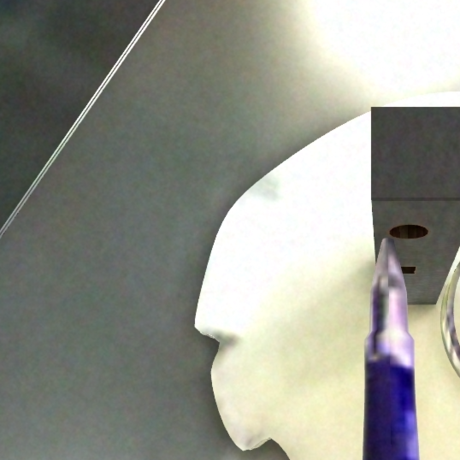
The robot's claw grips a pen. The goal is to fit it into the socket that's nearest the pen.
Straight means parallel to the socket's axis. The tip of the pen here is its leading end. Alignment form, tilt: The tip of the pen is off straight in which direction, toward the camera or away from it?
The tip is off straight by 3° away from the camera.
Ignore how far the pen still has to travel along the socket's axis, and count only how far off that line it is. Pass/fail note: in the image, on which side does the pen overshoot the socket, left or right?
Left
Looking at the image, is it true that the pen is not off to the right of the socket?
Yes
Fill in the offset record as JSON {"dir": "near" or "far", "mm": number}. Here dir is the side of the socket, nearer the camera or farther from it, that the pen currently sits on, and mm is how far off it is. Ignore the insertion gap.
{"dir": "near", "mm": 4}
